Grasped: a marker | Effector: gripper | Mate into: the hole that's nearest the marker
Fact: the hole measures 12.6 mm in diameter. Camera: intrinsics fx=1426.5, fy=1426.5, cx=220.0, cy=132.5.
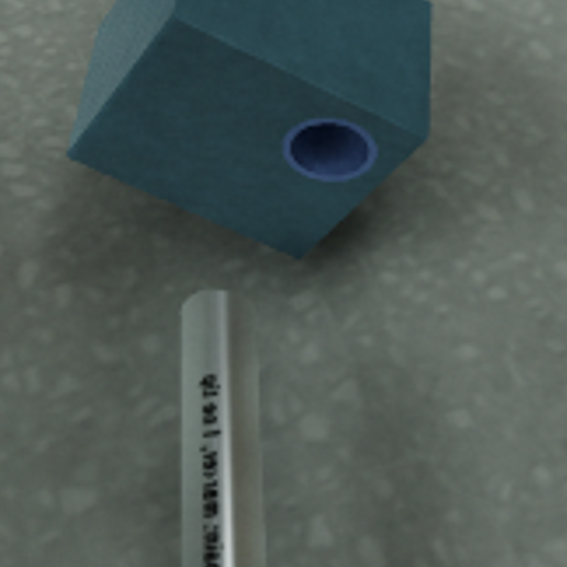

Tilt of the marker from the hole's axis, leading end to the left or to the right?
left

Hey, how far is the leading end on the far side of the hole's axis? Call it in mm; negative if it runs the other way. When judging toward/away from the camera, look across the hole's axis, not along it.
0

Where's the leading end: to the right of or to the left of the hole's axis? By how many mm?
14 mm left

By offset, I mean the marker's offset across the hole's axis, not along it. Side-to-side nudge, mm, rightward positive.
14 mm
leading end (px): (217, 305)
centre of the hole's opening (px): (329, 150)
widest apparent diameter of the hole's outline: 79 px
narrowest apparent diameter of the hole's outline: 52 px
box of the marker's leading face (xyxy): [180, 283, 255, 326]
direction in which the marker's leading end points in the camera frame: [-0.02, -0.75, 0.67]
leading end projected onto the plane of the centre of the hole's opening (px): (242, 138)
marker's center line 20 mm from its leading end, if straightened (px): (200, 425)
